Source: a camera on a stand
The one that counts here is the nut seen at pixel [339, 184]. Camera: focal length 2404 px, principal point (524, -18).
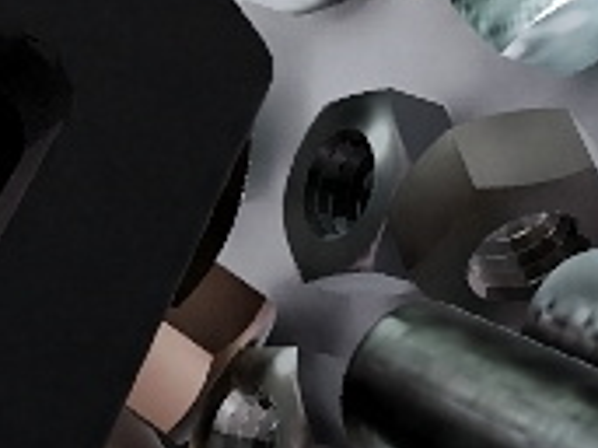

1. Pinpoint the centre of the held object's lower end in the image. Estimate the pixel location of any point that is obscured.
(191, 174)
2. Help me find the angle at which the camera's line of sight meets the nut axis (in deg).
54
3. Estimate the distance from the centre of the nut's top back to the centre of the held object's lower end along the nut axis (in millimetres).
15.9
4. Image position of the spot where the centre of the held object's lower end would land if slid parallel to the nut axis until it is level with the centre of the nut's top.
(394, 231)
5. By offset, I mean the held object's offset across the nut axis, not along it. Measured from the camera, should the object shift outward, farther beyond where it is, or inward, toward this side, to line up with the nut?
Outward
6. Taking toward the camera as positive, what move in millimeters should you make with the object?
-7.3 mm
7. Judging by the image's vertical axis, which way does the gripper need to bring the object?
Up
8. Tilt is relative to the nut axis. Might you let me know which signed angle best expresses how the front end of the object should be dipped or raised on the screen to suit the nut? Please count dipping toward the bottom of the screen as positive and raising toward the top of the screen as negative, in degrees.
+4°
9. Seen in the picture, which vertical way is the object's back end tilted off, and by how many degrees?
Down, 4°
